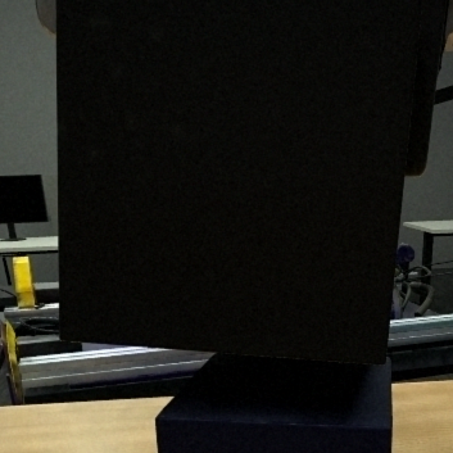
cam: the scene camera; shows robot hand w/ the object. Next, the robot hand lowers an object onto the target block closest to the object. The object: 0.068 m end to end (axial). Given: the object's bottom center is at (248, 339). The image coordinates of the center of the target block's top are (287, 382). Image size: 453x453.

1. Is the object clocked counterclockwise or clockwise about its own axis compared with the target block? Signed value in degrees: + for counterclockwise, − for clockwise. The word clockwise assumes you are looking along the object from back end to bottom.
0.7
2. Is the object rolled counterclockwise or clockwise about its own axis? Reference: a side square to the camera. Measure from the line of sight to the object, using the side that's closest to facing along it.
Clockwise
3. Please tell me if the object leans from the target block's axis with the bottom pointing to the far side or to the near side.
Near side
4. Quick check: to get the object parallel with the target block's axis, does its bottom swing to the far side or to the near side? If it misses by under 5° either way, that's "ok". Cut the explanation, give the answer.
Far side
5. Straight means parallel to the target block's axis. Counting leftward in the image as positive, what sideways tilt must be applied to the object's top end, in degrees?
4.9°
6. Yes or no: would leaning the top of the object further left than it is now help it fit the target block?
yes
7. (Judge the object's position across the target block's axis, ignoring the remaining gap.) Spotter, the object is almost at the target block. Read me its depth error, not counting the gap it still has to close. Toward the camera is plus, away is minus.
-8.2 mm
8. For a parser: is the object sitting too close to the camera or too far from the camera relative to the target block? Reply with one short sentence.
It is too far from the camera.
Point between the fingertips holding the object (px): (263, 198)
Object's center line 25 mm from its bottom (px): (253, 235)
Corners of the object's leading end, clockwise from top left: (57, 341), (164, 323), (380, 338), (385, 366)
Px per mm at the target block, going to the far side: 1.4
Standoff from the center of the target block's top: 8.7 mm
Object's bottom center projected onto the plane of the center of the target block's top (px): (249, 373)
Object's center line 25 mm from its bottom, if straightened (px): (244, 235)
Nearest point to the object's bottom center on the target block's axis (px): (286, 347)
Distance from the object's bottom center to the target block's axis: 12.3 mm
